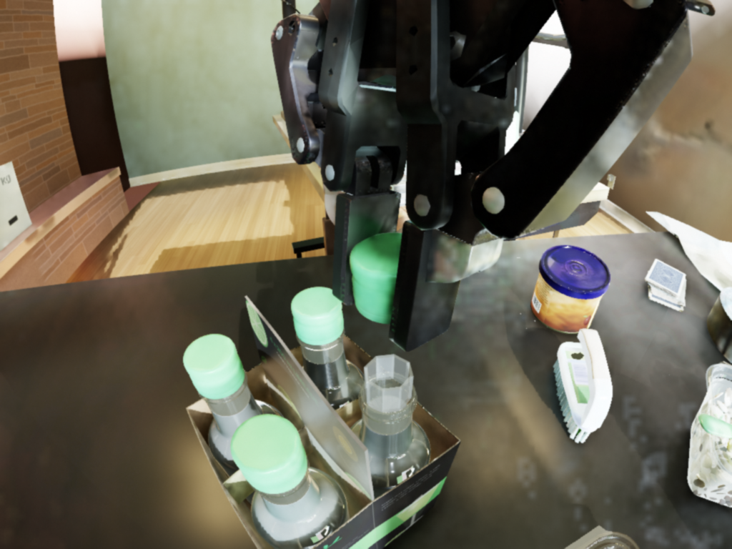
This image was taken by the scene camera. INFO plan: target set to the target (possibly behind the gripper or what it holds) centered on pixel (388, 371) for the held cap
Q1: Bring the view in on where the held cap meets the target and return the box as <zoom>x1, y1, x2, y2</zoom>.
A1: <zoom>280, 180, 520, 420</zoom>
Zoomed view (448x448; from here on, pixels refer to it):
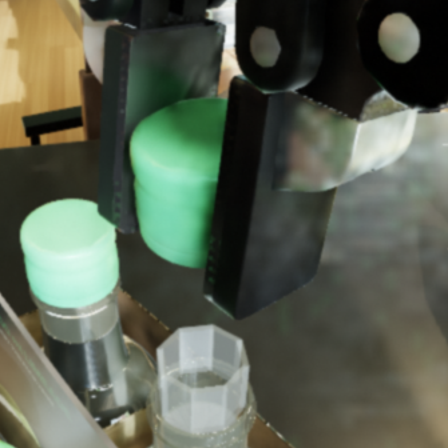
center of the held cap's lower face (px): x=210, y=221
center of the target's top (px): x=202, y=357
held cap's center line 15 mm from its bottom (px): x=207, y=150
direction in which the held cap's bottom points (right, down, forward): [0.08, 0.81, 0.57]
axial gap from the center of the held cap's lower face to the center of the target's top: 38 mm
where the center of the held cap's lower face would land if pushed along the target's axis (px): x=206, y=361
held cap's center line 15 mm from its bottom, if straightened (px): x=212, y=149
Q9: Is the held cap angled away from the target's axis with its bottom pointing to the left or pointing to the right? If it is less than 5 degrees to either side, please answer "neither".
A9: neither
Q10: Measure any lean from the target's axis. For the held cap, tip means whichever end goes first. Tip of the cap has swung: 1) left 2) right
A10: 2
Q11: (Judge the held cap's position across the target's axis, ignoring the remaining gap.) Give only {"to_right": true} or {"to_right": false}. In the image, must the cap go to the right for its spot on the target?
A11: {"to_right": false}
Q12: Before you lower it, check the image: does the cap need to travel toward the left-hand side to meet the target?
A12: Yes
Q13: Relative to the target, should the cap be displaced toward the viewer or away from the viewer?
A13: Away from the viewer
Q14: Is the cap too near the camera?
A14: Yes
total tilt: 3.2 degrees
